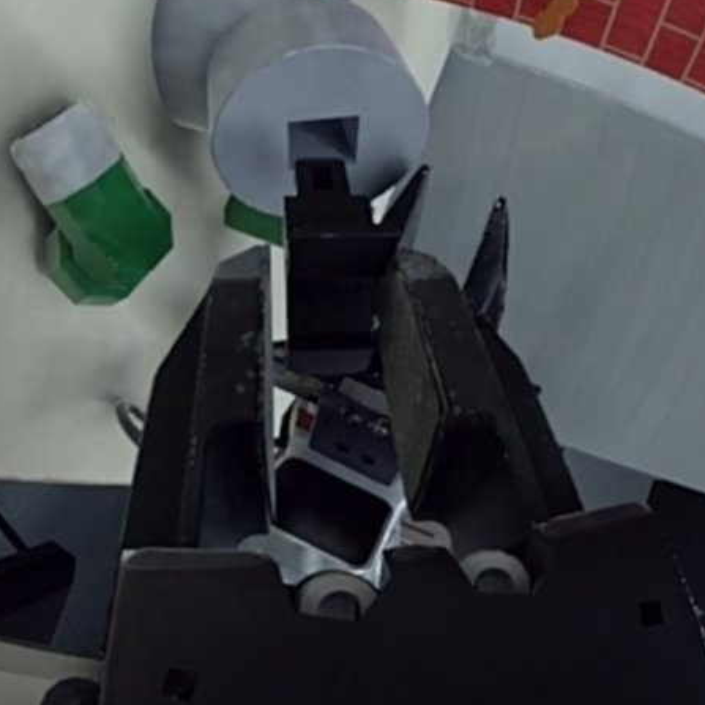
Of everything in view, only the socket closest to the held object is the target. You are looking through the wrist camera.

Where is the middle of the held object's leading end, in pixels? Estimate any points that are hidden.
(317, 170)
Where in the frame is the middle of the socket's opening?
(323, 143)
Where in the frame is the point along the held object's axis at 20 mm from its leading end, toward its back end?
(325, 227)
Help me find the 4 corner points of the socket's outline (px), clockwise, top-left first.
(287, 121), (360, 115), (355, 163), (288, 170)
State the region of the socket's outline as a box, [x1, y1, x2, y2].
[287, 115, 360, 170]
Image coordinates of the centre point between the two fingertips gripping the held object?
(328, 234)
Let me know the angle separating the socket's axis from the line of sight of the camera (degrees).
41
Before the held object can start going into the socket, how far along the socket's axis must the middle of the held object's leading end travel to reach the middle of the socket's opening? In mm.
15.0 mm
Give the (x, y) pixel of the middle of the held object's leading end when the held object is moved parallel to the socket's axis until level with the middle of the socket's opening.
(307, 132)
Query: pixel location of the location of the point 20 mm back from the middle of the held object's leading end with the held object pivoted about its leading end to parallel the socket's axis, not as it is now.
(334, 231)
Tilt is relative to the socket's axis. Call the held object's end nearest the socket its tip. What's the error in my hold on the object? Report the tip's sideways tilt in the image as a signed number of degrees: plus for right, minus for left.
5°
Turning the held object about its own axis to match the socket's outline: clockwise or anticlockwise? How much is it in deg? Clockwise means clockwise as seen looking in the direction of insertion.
2 deg anticlockwise
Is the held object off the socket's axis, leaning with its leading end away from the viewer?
yes
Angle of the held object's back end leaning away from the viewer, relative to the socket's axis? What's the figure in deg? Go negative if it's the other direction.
-5
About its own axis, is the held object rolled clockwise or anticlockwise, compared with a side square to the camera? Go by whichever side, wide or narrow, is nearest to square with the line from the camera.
clockwise
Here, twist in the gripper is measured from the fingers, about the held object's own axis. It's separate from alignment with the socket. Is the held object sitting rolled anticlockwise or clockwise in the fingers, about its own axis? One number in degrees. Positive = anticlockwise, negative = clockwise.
-1
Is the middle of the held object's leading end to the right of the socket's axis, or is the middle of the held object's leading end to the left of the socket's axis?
left
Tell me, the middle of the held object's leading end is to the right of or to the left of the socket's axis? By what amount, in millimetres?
3.2 mm left
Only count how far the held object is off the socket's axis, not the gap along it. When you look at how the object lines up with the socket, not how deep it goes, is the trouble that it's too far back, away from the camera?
No
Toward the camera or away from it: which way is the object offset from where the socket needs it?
Toward
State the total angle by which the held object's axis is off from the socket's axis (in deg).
7
